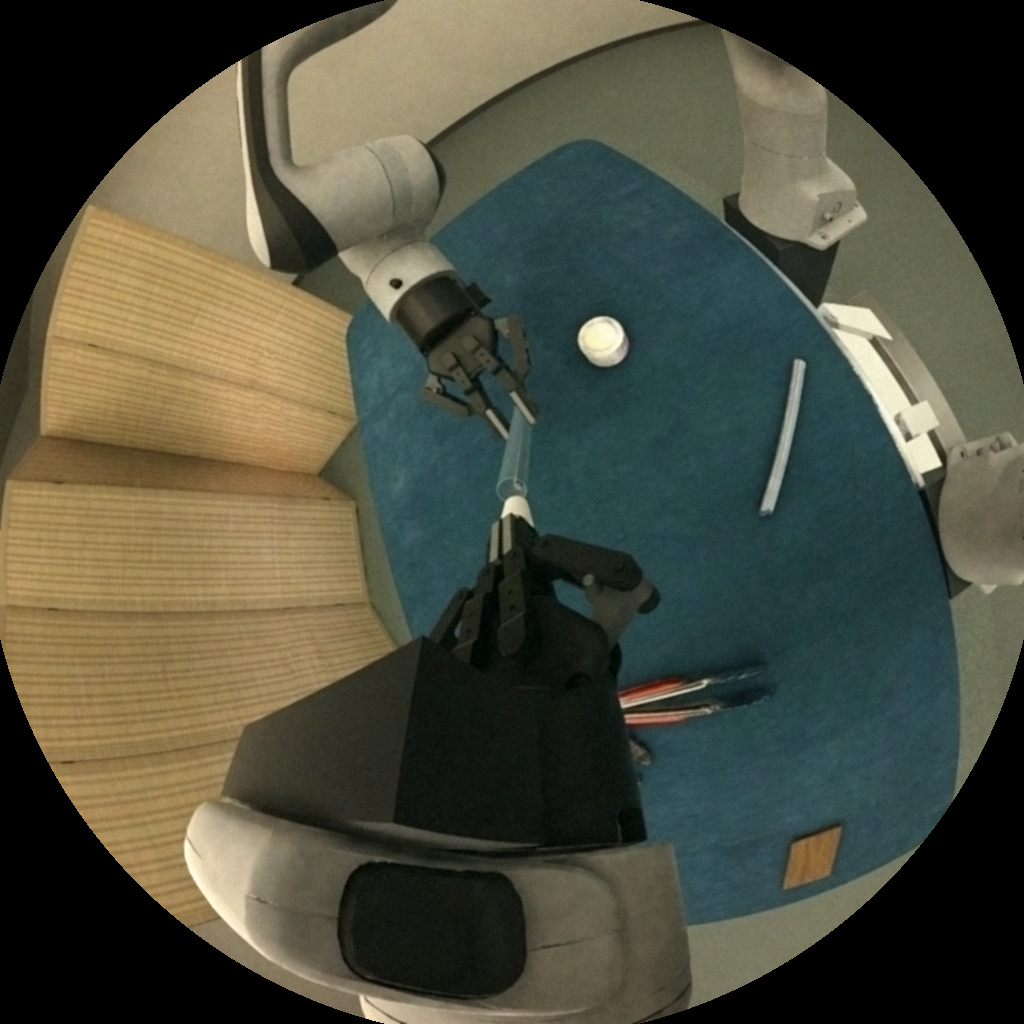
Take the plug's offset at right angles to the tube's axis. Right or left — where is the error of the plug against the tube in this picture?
Right

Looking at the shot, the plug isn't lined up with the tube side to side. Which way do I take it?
Left

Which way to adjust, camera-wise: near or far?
Near.
